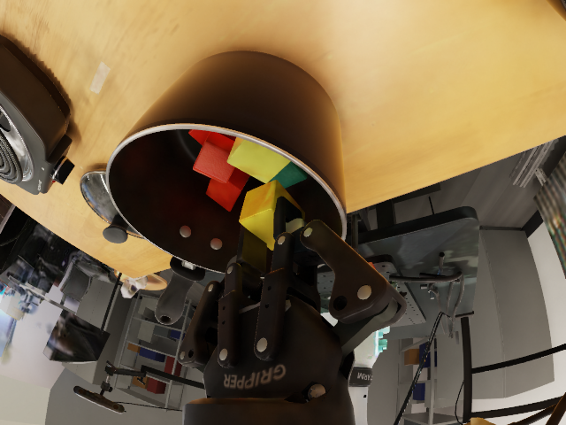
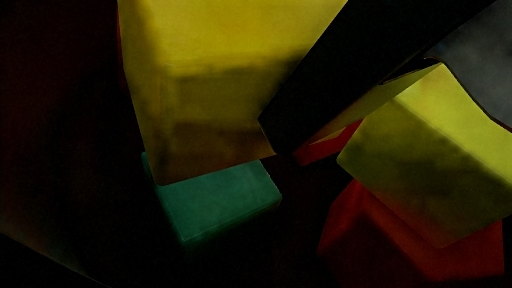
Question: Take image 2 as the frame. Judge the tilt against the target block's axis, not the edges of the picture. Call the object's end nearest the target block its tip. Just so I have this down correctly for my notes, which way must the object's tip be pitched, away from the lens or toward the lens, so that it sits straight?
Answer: Toward
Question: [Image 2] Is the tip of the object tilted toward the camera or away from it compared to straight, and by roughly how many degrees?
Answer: Away from the camera, 2°
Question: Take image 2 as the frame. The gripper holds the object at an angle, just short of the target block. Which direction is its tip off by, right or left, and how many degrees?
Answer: Left, 6 degrees
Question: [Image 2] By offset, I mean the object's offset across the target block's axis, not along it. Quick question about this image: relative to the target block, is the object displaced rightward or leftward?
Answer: It's displaced rightward.
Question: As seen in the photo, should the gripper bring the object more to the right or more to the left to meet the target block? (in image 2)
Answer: It should bring it more to the left.
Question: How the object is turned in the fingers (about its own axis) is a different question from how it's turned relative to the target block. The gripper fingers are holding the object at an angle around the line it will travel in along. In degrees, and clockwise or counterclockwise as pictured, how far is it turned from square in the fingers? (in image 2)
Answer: 7 degrees, clockwise
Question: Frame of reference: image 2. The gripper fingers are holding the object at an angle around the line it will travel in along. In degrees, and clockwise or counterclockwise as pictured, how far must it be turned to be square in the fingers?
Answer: 7 degrees, counterclockwise
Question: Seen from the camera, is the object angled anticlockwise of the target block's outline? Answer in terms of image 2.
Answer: No
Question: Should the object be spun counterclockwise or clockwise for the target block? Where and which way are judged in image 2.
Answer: Counterclockwise
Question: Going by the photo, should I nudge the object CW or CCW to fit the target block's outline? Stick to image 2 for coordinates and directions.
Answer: Nudge it 5° CCW.
